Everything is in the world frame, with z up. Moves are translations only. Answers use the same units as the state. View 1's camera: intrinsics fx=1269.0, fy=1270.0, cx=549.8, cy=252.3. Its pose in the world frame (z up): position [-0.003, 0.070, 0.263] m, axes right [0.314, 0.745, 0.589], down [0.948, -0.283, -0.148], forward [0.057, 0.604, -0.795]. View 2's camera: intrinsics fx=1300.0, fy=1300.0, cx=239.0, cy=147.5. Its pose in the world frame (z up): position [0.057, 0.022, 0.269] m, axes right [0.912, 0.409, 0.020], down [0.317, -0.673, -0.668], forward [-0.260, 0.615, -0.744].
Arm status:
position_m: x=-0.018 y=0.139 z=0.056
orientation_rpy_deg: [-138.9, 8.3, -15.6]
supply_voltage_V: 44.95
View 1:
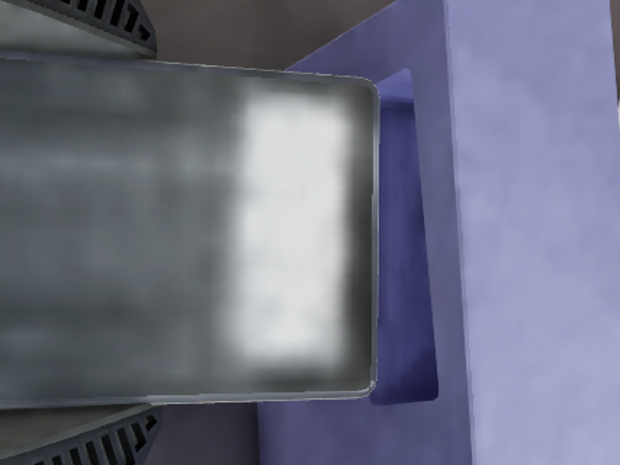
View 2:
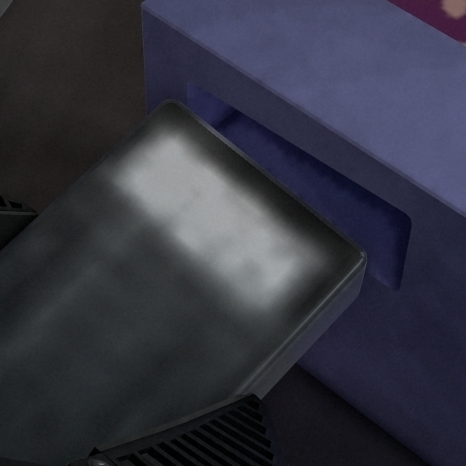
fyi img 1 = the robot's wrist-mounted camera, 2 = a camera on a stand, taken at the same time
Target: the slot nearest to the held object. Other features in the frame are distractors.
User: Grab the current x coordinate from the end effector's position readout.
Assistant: -0.018 m
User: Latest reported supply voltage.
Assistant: 44.95 V
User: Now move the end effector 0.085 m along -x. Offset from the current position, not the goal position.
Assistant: x=-0.085 y=0.000 z=0.000
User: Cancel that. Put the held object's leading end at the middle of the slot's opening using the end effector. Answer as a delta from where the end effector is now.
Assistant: x=0.002 y=0.009 z=-0.006
